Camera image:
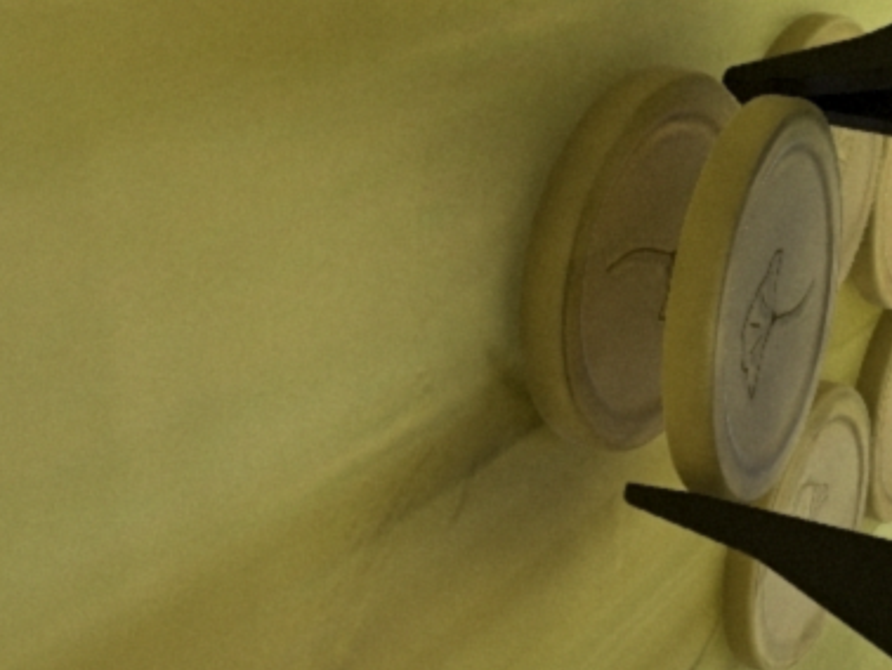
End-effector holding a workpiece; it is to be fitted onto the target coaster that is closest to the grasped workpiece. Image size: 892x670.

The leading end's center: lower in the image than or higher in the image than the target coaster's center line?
Lower

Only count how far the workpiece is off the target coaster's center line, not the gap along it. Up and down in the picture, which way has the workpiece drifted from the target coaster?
Down
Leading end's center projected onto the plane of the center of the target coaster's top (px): [651, 274]

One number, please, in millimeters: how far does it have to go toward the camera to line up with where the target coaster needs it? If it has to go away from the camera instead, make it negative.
-5.7 mm
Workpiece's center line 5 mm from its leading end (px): [764, 297]

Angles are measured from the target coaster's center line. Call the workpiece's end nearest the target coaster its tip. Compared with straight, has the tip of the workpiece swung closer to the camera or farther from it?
closer
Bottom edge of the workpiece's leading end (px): [705, 499]
